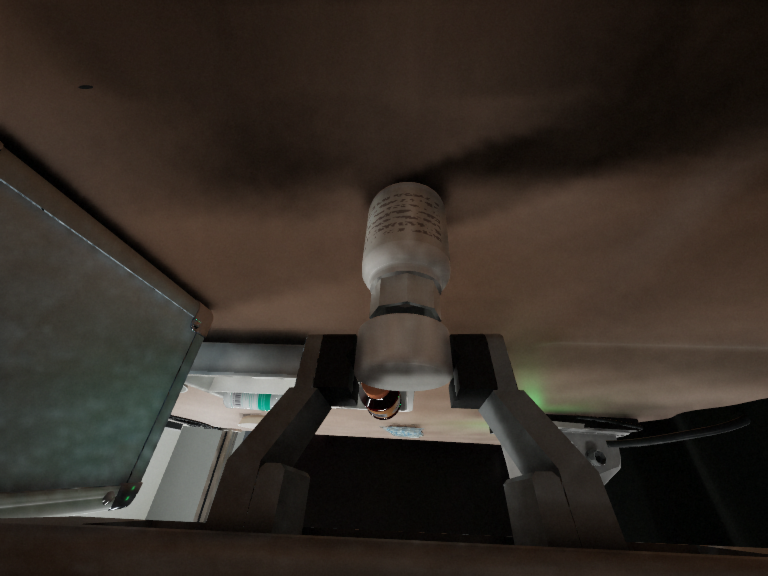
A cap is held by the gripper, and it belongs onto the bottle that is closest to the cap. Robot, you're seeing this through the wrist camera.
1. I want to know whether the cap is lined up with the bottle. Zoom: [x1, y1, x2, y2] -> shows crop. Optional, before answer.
[330, 240, 480, 390]
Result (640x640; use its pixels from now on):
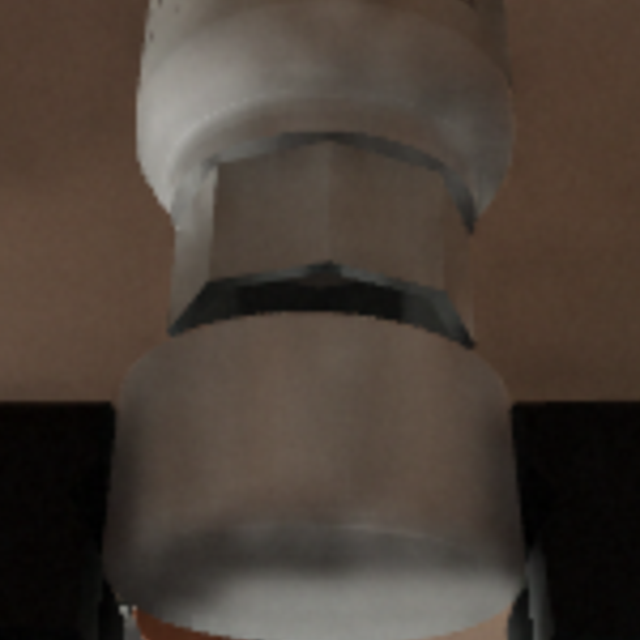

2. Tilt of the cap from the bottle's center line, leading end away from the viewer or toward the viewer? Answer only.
away

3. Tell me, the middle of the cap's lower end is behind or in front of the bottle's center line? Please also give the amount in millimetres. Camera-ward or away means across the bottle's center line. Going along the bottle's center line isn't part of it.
behind, 0.3 mm

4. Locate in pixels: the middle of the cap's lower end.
(312, 406)

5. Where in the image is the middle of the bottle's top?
(320, 339)

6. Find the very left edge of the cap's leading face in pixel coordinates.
(121, 402)

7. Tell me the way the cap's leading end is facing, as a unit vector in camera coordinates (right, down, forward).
[0.05, -0.82, 0.57]

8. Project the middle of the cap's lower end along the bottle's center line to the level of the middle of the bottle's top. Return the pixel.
(313, 340)
